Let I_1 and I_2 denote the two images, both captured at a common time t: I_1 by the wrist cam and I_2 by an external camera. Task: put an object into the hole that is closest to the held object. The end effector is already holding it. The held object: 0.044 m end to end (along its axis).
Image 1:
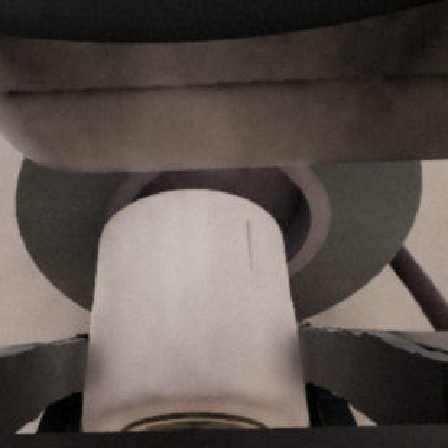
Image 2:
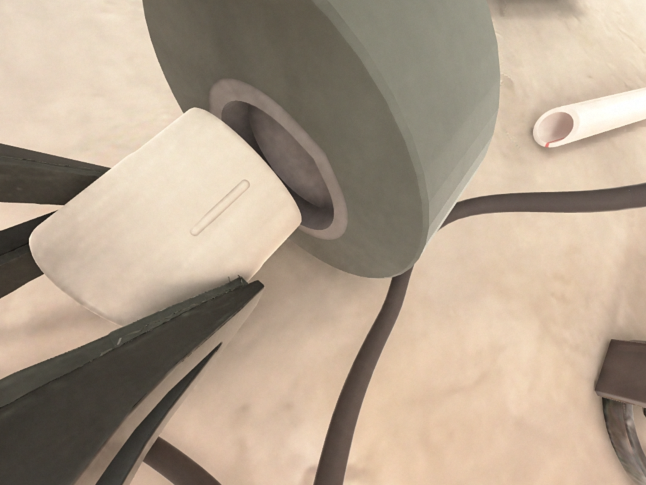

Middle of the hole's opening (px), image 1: (216, 231)
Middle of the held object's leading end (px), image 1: (190, 246)
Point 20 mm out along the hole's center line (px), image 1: (223, 300)
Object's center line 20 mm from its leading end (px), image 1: (192, 324)
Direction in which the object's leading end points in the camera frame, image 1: [0.00, -0.83, 0.55]
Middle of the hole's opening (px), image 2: (276, 177)
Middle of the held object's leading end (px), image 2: (251, 173)
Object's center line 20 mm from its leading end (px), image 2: (200, 221)
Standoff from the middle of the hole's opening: 4.2 mm
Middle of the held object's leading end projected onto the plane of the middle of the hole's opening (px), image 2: (261, 165)
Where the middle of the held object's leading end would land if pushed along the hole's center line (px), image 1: (190, 233)
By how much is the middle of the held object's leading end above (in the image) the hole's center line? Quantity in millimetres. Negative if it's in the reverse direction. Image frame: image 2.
+5.3
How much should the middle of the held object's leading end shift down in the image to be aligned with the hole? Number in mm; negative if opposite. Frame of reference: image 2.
+5.3
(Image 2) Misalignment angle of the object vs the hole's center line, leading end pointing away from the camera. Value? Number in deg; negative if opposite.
-7
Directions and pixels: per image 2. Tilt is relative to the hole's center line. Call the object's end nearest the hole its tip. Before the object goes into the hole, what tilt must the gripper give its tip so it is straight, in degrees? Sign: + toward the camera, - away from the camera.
-7°
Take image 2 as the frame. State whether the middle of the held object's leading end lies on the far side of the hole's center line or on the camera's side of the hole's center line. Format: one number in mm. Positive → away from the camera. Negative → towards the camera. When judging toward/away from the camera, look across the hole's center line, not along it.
+3.3
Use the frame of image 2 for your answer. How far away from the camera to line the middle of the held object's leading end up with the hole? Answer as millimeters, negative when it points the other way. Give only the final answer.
-3.3
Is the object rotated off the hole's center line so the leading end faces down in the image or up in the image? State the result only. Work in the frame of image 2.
Up
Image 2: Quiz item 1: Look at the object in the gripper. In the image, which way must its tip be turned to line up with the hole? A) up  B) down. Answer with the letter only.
B
